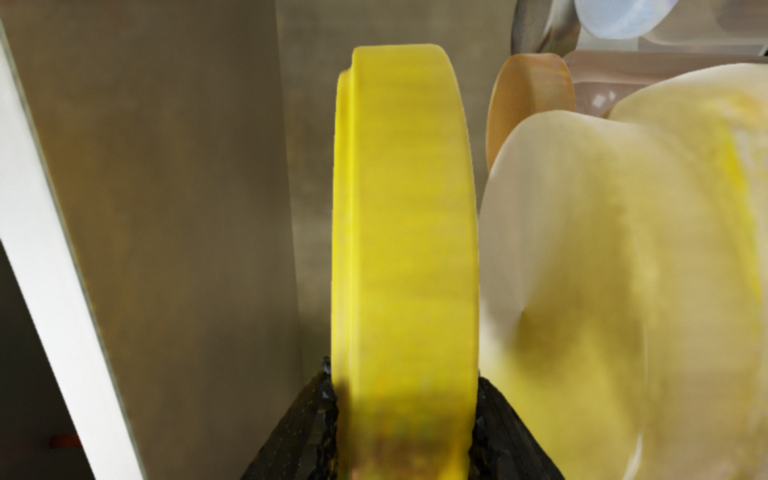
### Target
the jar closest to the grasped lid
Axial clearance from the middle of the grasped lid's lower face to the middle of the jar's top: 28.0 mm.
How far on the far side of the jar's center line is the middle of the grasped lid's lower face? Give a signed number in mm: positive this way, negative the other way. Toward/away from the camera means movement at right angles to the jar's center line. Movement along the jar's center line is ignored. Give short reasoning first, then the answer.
Leading end at (422, 282), jar at (518, 314)
Gap along the axis ≈ 28.0 mm
Pushed straight on, it lands at (523, 280)
Its miss has a component of 6.7 px closer to the camera
Scale that way ≈ 1.31 px/mm
Offset = 6.7 / 1.31 = 5.1 mm
=> -5.1

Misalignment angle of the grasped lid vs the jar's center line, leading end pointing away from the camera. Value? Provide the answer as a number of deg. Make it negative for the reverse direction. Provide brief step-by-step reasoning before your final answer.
If it were straight, the grasped lid would be seen about 81° from end-on
It's seen about 82° from end-on
Its rear end leans 82 - 81 = 1° farther from the camera, so its leading end points closer to the camera
=> -1

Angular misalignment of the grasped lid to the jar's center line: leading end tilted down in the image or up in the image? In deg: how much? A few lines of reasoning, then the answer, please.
Leading end at (422, 282)
20 mm back along its center line: (347, 282)
If it were straight, that would be at (347, 283)
The difference has a component of 1.1 px up in the image
At about 3.78 px/mm, that's 1.1 / 3.78 = 0.3 mm
Its rear end leans asin(0.3 / 20) = 1° that way, so its leading end points down in the image
=> 1° down
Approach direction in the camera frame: [1.00, -0.01, 0.07]
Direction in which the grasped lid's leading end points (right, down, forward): [1.00, 0.00, 0.06]
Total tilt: 1°
